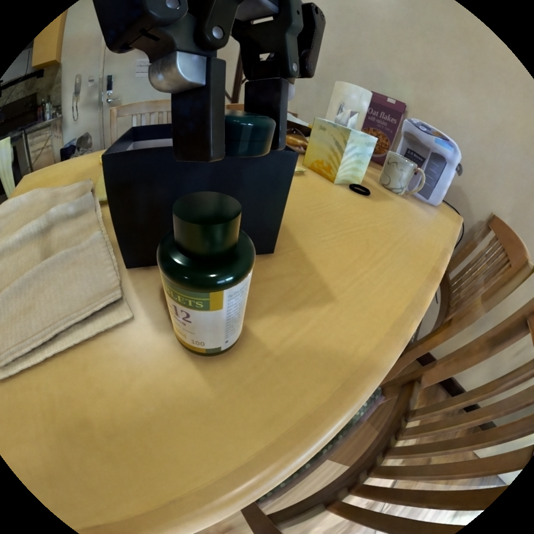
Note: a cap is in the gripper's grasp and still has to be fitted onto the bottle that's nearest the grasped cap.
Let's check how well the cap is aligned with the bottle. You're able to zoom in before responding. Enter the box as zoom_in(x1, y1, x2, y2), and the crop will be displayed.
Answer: zoom_in(140, 100, 320, 280)
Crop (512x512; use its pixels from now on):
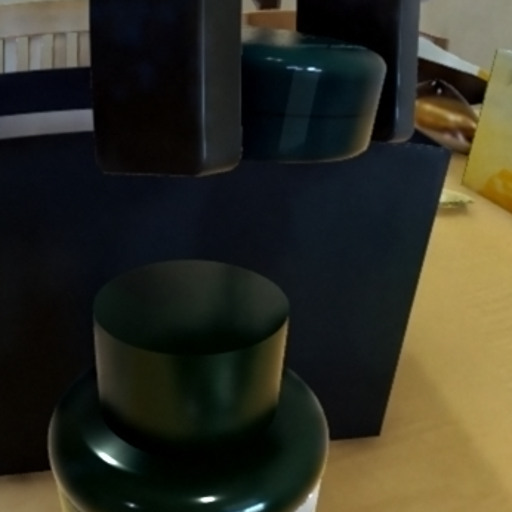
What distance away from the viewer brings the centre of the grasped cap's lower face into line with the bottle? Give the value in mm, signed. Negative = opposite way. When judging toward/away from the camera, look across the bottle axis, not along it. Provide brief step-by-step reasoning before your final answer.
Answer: Bottom at (246, 129), bottle at (191, 301)
Gap along the axis ≈ 24.0 mm
Pushed straight on, it lands at (232, 261)
Its miss has a component of 41.5 px away from the viewer
Scale that way ≈ 2.68 px/mm
Offset = 41.5 / 2.68 = 15.5 mm
Answer: -15.5
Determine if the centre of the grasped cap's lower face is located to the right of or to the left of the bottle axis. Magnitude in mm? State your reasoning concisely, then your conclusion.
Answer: Bottom at (246, 129), bottle at (191, 301)
Gap along the axis ≈ 24.0 mm
Pushed straight on, it lands at (232, 261)
Its miss has a component of 38.2 px to the right
Scale that way ≈ 6.01 px/mm
Offset = 38.2 / 6.01 = 6.4 mm
Answer: Right, 6.4 mm
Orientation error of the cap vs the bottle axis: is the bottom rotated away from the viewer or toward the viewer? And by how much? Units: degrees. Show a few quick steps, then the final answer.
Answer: If it were straight, the cap would be seen about 77° from end-on
It's seen about 77° from end-on
Its upper end leans 77 - 77 = 0°
Answer: 0°
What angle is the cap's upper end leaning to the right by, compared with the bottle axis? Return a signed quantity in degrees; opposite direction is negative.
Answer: 1
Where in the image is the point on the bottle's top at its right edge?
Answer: (290, 305)
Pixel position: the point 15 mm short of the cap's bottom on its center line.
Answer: (259, 39)
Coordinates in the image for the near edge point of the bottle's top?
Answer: (185, 355)
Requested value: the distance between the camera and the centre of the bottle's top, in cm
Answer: 10.1 cm
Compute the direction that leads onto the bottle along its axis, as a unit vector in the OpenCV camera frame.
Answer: [-0.18, 0.72, 0.67]
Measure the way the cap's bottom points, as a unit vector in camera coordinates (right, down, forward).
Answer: [-0.19, 0.72, 0.67]
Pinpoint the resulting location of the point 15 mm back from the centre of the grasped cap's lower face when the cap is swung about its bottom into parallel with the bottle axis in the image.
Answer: (258, 39)
